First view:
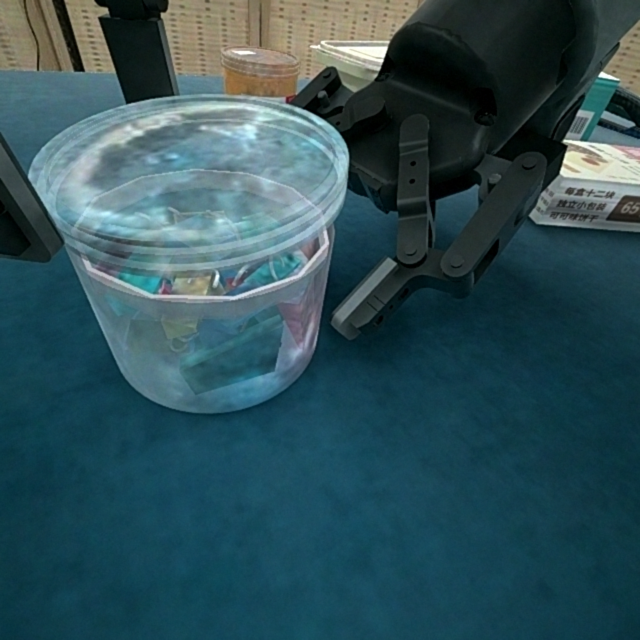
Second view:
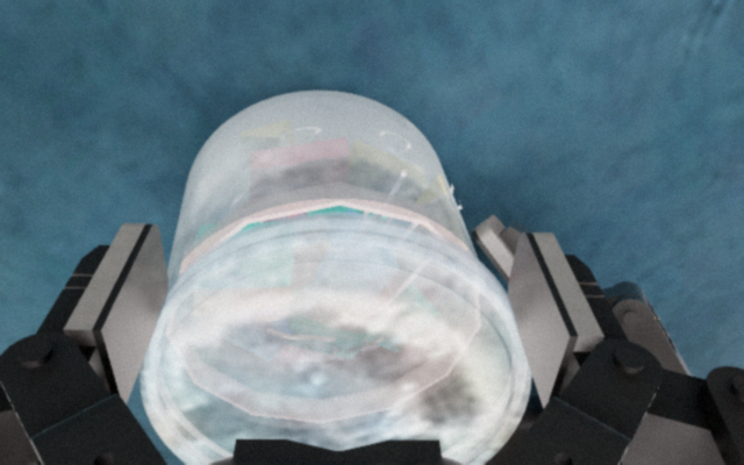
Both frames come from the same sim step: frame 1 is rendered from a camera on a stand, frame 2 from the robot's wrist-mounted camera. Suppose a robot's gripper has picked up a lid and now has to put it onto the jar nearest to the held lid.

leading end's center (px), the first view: [206, 182]
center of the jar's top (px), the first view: [210, 220]
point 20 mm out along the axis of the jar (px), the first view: [205, 169]
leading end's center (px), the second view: [338, 366]
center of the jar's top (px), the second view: [328, 330]
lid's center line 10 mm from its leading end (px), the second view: [338, 395]
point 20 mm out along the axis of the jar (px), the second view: [333, 385]
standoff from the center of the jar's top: 14 mm
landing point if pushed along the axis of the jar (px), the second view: [335, 328]
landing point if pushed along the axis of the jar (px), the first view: [210, 218]

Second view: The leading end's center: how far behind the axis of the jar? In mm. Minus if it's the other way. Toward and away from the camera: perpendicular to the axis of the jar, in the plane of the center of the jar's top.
-1

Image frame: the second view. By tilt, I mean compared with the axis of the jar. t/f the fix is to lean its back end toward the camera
false

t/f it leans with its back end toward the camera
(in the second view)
true

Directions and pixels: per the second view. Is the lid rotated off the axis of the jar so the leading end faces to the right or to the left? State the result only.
right

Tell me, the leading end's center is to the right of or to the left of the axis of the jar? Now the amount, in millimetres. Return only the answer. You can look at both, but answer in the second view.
right, 2 mm

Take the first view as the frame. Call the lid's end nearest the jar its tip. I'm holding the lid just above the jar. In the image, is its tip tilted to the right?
Yes
